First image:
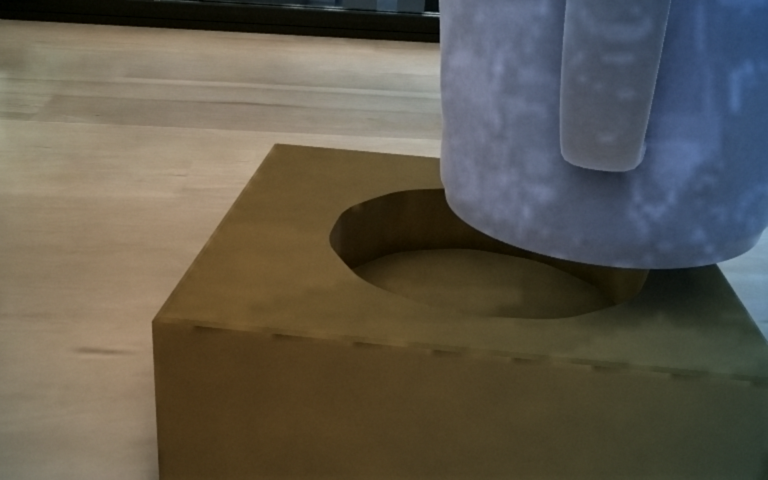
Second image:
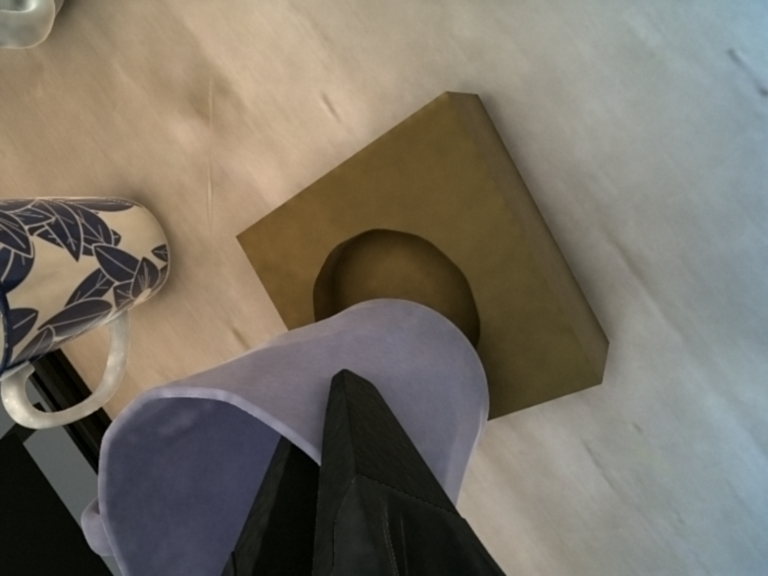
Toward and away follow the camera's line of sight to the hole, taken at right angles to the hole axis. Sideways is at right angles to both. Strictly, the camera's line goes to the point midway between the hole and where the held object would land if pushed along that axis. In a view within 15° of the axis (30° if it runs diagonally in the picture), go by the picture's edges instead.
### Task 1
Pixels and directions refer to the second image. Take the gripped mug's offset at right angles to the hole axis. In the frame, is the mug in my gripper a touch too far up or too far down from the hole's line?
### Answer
down

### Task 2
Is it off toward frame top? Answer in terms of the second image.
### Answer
No
